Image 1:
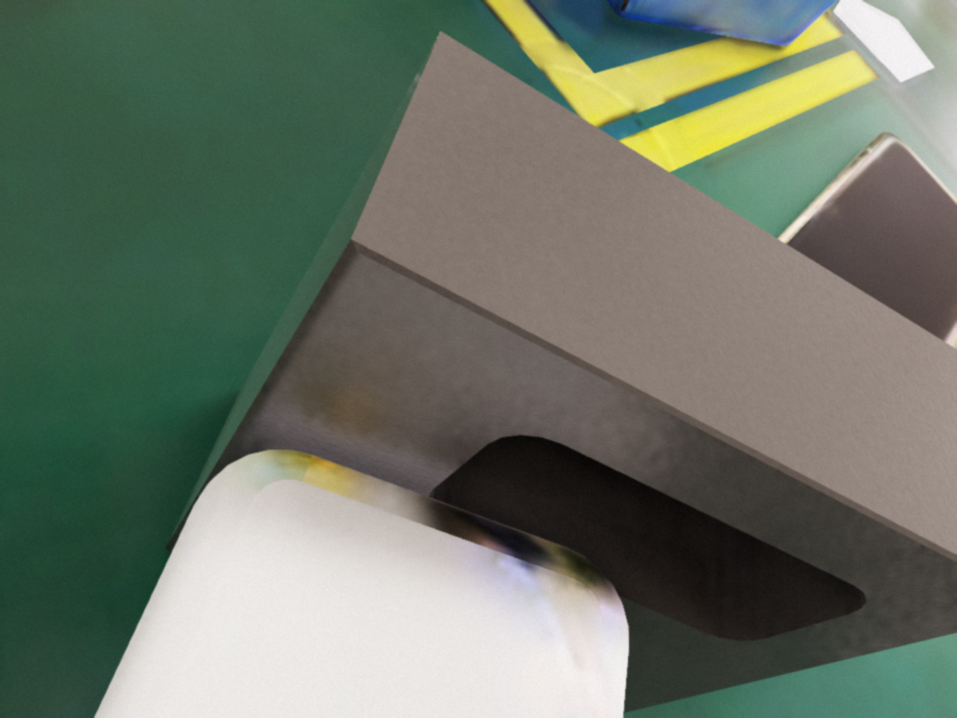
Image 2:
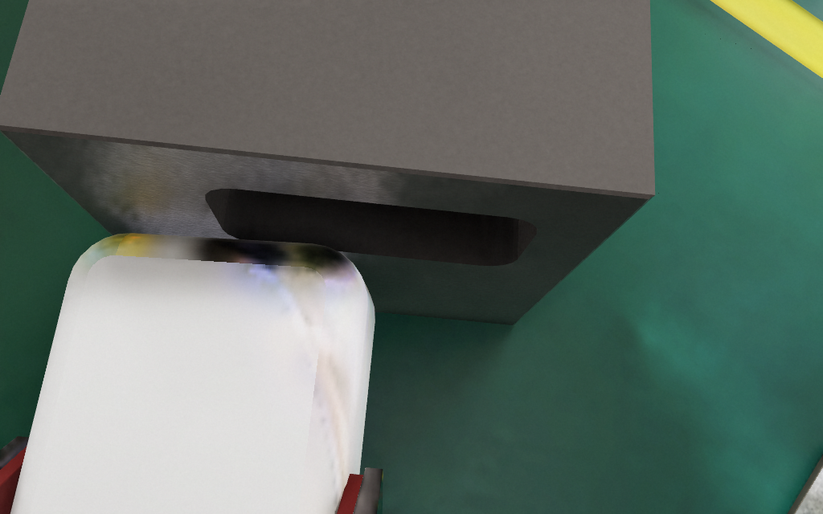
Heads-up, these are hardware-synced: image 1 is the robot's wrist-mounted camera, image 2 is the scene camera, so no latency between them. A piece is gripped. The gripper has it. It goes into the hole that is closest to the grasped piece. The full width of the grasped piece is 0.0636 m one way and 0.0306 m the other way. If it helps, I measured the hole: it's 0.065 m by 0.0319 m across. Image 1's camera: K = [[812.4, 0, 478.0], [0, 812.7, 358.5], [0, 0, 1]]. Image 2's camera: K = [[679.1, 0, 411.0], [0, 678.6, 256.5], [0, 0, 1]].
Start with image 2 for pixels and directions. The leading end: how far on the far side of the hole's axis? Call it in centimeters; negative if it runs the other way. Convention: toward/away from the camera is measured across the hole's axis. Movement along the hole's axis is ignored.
1.98
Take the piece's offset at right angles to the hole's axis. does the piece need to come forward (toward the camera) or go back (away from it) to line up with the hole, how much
forward, 19.8 mm
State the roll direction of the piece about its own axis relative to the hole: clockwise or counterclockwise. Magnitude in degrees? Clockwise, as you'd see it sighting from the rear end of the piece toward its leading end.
8° counterclockwise
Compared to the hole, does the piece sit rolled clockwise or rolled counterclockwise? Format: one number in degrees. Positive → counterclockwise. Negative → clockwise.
8
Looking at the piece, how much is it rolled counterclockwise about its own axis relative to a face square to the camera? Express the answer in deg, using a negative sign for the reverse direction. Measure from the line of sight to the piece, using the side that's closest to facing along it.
20
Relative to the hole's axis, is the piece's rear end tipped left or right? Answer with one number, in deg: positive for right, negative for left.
0
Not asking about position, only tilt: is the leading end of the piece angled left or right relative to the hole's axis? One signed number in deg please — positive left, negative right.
0
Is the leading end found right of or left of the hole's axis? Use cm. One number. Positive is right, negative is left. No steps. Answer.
-2.79
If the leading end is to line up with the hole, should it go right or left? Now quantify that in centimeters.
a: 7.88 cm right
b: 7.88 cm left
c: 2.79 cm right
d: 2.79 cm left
c
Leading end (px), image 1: (421, 527)
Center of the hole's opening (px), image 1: (644, 552)
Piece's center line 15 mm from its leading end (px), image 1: (396, 620)
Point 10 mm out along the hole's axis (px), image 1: (639, 616)
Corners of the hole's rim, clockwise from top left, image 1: (412, 506), (515, 421), (889, 602), (736, 646)
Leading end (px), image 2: (237, 252)
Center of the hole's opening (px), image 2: (372, 231)
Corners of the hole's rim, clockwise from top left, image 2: (196, 184), (546, 221), (510, 268), (228, 240)
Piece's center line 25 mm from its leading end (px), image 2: (218, 361)
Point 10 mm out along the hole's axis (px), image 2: (367, 277)
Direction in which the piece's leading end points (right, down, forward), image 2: [0.08, -0.95, 0.30]
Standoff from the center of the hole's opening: 0.26 cm
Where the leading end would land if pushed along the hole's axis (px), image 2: (239, 241)
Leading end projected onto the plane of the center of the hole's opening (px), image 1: (425, 512)
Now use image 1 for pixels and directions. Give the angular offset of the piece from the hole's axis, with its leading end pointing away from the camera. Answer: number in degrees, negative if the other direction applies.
0
